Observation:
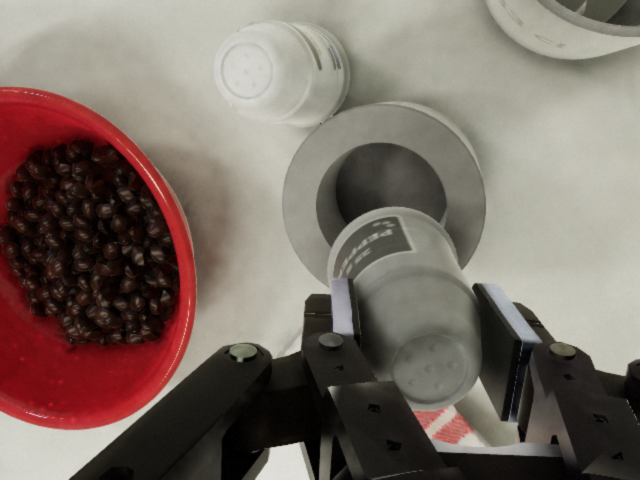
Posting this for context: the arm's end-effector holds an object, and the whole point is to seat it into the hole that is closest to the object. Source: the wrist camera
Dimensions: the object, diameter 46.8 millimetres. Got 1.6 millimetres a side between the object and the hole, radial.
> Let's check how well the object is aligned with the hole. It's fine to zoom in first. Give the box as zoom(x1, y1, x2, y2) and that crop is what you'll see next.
zoom(280, 100, 630, 450)
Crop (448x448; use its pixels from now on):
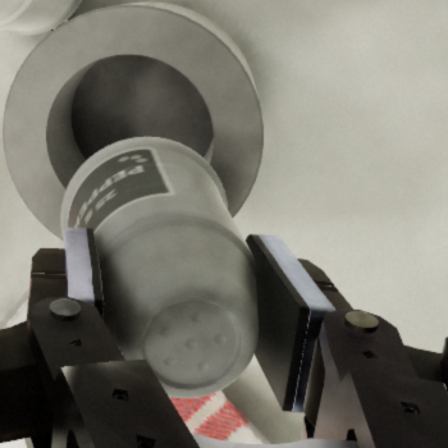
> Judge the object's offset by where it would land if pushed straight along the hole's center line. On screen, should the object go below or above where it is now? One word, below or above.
above
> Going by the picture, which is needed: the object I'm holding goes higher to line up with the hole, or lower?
higher
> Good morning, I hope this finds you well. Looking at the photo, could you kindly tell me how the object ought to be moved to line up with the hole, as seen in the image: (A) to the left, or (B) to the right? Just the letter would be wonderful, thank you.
A
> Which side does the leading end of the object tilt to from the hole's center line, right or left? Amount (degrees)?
Left, 14 deg
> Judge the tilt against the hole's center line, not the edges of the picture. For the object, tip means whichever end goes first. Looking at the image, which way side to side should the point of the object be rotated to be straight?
Right
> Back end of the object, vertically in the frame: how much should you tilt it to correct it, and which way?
2°, up
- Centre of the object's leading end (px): x=143, y=216
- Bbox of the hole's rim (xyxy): [46, 54, 213, 219]
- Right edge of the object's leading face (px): x=226, y=215
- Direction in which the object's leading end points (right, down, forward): [-0.01, -0.29, 0.96]
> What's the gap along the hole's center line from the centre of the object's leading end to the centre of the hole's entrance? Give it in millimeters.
Hard to tell from nearly end-on: roughly 4 to 27 mm. A look from the side would settle it.
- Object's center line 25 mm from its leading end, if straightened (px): x=132, y=245
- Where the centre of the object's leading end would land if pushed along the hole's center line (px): x=148, y=202
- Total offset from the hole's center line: 20.2 mm
